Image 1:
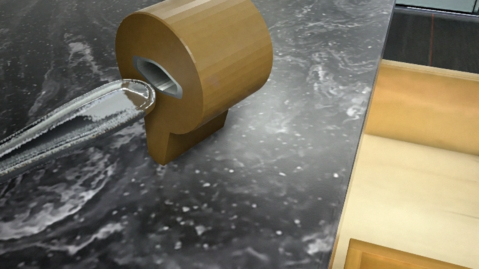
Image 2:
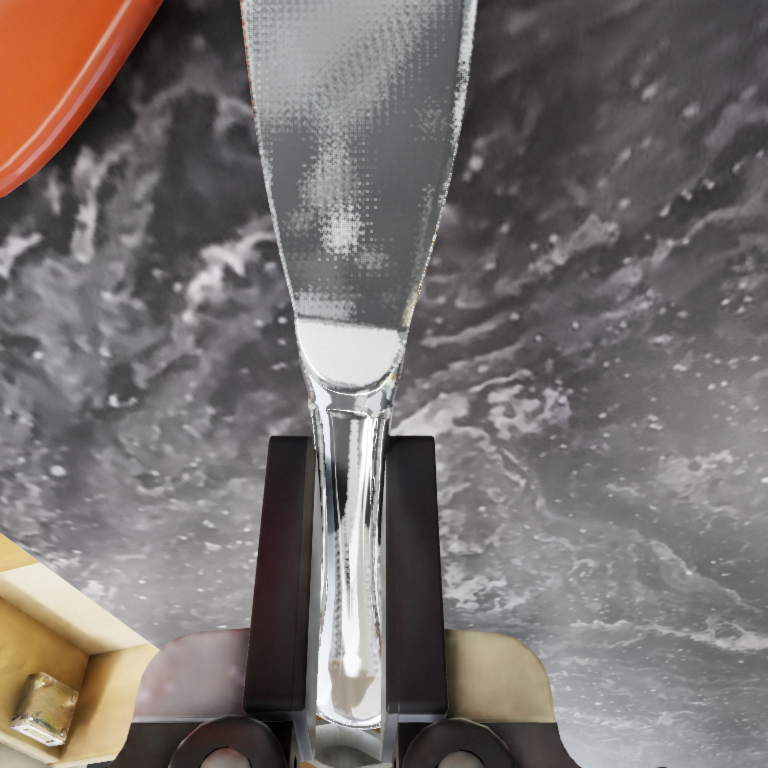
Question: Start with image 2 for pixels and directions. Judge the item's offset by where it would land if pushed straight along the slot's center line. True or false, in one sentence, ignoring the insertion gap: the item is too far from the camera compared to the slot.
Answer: True, it is too far from the camera.
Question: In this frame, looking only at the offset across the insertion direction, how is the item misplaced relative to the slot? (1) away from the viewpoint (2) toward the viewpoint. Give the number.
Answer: 1
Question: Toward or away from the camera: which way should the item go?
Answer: Toward the camera
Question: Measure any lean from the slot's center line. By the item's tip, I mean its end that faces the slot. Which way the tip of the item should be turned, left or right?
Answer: It should be turned to the right.
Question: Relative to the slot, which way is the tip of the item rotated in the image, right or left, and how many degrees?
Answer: Left, 1.7 degrees
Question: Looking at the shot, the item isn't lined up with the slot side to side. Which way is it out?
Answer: Right
